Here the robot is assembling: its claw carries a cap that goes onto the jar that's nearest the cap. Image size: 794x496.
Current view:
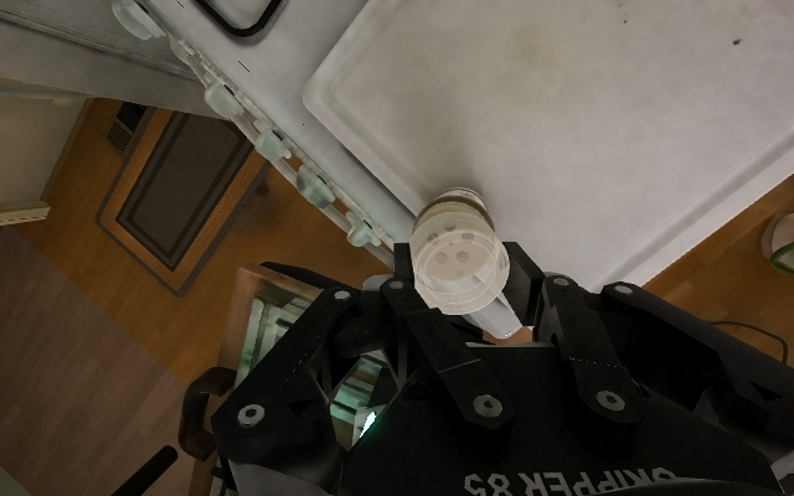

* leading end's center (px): (452, 255)
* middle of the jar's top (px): (450, 243)
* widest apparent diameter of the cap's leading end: 93 px
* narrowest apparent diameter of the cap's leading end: 82 px
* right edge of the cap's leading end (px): (498, 252)
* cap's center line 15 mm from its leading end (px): (458, 270)
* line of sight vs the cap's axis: 28 degrees
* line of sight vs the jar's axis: 12 degrees
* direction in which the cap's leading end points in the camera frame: [-0.04, -0.42, 0.91]
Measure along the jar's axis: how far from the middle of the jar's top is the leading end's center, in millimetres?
Can't tell exactly from nearly end-on: roughly 3 to 22 mm. A side view would help.
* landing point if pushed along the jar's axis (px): (452, 251)
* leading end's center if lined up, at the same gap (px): (450, 246)
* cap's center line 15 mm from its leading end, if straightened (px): (450, 263)
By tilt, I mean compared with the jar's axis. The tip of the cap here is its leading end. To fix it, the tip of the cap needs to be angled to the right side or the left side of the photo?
It needs to be angled to the right side.
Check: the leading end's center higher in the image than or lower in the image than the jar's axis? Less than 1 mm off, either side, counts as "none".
lower
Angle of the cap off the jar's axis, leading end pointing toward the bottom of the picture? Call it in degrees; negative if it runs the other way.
-12
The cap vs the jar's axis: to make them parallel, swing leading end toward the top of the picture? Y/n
no
